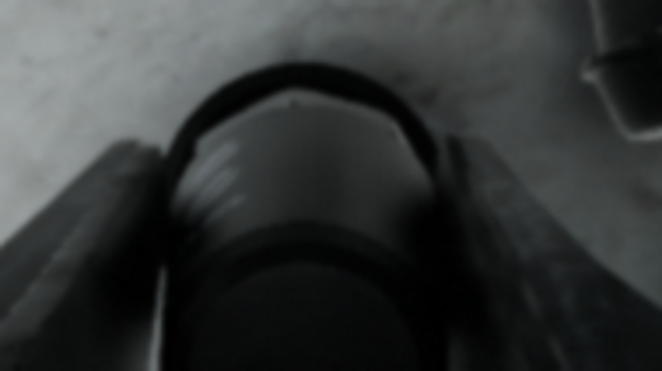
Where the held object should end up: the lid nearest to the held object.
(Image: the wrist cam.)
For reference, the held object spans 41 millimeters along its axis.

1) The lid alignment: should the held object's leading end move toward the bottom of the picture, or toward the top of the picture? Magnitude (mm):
0.5 mm down

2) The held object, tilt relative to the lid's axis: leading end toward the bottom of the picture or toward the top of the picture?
Up

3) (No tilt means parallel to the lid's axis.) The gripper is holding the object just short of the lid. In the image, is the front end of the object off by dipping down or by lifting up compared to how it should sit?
up

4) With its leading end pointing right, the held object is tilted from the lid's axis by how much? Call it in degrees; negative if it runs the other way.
0

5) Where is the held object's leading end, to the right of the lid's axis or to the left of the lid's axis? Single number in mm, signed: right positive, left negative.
0.3

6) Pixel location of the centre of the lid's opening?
[303, 214]

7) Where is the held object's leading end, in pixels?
[306, 216]

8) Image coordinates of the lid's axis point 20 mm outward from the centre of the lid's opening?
[303, 234]

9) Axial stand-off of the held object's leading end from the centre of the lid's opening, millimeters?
Can't tell exactly when looking along the axis: probably 1 to 20 mm. A look from the side would help.

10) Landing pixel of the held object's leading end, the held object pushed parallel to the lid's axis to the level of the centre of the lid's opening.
[306, 209]

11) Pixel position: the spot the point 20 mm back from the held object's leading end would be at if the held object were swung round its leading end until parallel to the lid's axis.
[306, 238]
